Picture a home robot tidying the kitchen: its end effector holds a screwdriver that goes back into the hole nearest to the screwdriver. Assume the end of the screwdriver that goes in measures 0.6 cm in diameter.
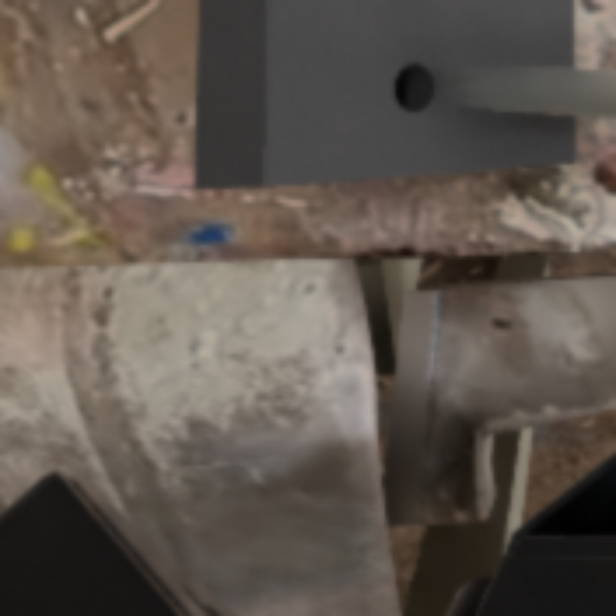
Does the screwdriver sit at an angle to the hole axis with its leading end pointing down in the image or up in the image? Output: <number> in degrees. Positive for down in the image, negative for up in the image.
-4
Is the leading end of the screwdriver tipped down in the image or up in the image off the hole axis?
up
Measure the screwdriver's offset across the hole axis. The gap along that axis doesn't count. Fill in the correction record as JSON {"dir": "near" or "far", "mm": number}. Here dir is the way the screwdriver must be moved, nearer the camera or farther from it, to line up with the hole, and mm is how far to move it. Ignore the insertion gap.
{"dir": "near", "mm": 3.9}
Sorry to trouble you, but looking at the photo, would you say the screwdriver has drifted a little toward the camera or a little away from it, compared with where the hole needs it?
away
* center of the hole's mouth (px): (414, 87)
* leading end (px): (445, 85)
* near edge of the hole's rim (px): (394, 89)
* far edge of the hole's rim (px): (434, 86)
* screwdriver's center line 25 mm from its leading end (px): (572, 91)
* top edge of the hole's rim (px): (414, 63)
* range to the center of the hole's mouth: 22.3 cm
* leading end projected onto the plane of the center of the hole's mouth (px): (438, 85)
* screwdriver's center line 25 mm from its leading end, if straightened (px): (572, 76)
